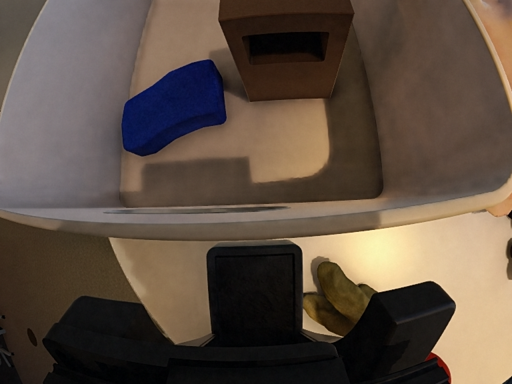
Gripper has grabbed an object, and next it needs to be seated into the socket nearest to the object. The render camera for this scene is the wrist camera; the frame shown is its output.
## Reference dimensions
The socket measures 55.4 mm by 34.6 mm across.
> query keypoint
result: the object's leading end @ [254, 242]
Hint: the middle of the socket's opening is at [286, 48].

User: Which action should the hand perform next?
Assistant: Turn the object 9° counterclockwise, as seen from its tail end. Move the object 2.4 cm right. Then slide it straight in.
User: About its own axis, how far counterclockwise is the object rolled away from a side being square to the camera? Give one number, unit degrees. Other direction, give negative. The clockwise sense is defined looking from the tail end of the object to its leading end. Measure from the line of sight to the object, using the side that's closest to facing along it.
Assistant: 0
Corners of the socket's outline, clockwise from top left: [241, 36], [329, 31], [324, 61], [249, 65]
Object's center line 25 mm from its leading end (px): [255, 285]
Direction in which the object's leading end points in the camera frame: [-0.04, -0.99, 0.10]
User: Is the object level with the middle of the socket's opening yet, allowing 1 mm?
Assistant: No
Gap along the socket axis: 12.5 cm
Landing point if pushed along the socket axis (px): [250, 51]
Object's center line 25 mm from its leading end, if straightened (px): [255, 285]
